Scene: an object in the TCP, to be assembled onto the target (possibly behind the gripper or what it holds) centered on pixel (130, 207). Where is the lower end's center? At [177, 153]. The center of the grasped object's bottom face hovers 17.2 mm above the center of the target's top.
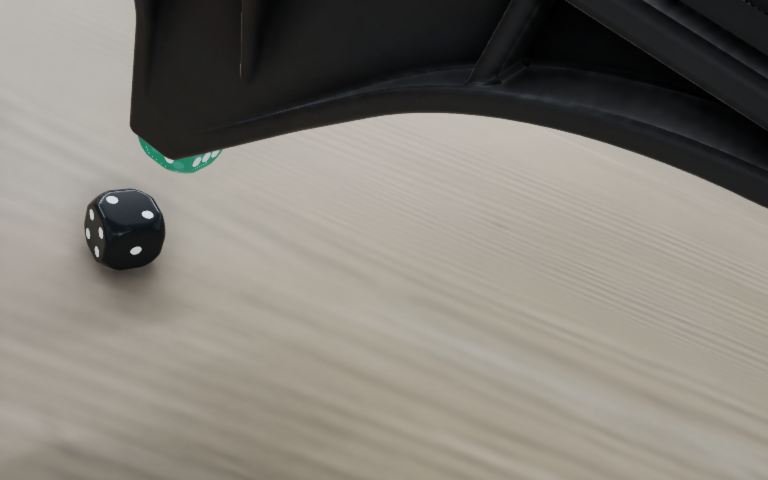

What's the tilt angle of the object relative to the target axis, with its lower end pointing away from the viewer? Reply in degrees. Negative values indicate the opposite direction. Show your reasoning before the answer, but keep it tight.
If it were straight, the object would be seen about 54° from end-on
It's seen about 52° from end-on
Its rear end leans 54 - 52 = 2° toward the viewer, so its lower end points away from the viewer
So: +2
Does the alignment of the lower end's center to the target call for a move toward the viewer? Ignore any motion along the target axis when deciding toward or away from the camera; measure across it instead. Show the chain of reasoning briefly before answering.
Lower end at [177, 153], target at [130, 207]
Gap along the axis ≈ 17.2 mm
Pushed straight on, it lands at [161, 211]
Its miss has a component of 3.3 px away from the viewer
Scale that way ≈ 2.89 px/mm
Offset = 3.3 / 2.89 = 1.1 mm
So: yes
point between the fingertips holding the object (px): [184, 131]
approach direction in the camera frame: [-0.38, 0.71, 0.60]
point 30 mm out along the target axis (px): [155, 98]
